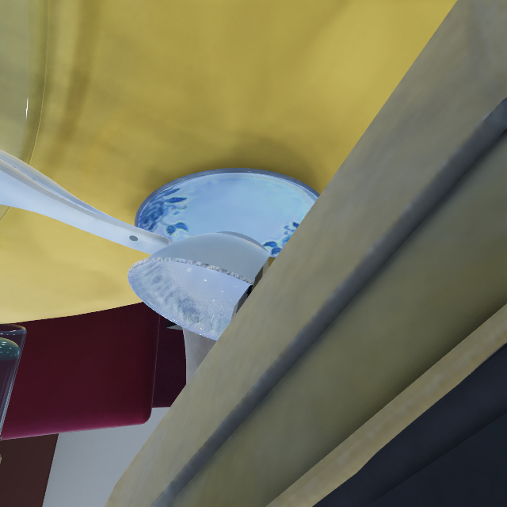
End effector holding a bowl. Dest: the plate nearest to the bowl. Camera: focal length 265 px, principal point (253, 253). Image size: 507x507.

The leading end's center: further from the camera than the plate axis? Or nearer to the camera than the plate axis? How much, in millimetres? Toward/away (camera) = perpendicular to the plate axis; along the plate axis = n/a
nearer, 30.9 mm

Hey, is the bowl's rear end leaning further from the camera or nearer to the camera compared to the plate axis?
nearer

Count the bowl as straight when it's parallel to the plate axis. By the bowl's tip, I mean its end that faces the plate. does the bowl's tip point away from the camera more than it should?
yes

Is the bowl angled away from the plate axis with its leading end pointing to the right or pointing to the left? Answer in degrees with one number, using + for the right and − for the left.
+20

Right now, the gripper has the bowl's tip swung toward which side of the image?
Right

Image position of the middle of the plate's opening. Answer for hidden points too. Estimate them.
(235, 239)

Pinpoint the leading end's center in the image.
(238, 254)

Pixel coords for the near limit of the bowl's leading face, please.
(239, 232)

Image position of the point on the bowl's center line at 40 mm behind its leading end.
(219, 303)

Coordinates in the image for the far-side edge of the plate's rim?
(237, 274)

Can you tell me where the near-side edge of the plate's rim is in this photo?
(232, 172)

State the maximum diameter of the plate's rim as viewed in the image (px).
190 px

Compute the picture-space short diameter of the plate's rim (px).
100 px

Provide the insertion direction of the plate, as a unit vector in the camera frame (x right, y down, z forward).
[-0.06, -0.89, 0.46]

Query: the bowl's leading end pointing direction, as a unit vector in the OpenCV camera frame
[0.27, -0.78, 0.56]

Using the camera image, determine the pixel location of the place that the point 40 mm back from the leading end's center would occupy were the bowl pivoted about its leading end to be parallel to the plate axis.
(240, 308)

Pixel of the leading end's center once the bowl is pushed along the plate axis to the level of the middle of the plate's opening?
(236, 218)
